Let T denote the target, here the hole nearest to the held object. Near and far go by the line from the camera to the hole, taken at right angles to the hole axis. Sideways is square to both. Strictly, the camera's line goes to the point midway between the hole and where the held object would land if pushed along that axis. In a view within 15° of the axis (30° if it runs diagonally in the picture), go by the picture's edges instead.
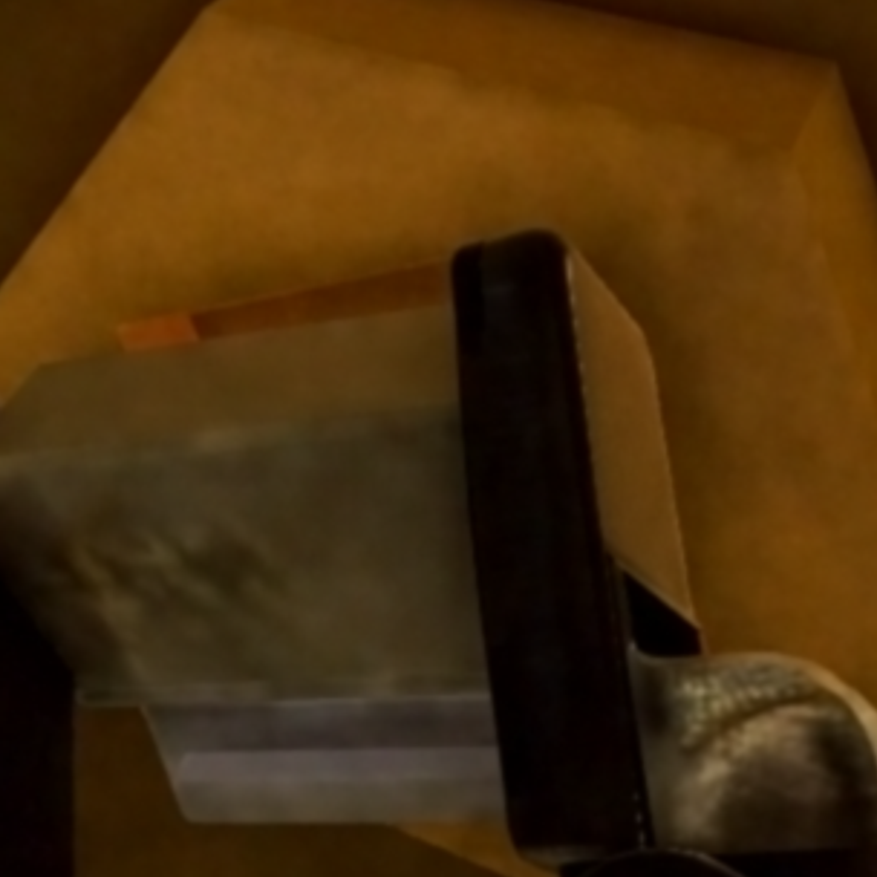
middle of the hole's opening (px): (401, 495)
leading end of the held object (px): (347, 555)
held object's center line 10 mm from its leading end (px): (314, 627)
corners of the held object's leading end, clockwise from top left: (34, 360), (552, 283), (678, 761), (186, 768)
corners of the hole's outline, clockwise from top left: (113, 326), (552, 232), (721, 683), (283, 700)
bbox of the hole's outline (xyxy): [113, 232, 721, 700]
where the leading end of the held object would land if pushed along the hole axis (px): (419, 450)
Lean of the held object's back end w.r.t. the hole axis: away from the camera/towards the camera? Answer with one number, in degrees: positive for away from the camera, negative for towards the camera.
-5.2
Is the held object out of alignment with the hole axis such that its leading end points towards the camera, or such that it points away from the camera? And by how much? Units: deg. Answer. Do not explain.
5.2 degrees away
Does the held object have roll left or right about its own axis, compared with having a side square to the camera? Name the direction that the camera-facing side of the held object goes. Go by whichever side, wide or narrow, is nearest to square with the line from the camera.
left
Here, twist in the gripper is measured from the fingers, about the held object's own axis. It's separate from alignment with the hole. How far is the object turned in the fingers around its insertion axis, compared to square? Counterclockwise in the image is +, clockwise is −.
-5.7°
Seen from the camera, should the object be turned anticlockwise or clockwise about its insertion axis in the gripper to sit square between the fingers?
Anticlockwise
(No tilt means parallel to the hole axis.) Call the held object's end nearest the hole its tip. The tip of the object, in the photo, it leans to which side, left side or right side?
left
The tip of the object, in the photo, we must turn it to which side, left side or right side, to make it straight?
right
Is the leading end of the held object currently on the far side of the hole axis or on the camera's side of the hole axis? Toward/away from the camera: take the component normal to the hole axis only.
camera's side
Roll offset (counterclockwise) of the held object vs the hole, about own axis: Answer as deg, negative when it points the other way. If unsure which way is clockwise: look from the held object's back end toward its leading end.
-5.9
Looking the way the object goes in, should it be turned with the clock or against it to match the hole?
Against it
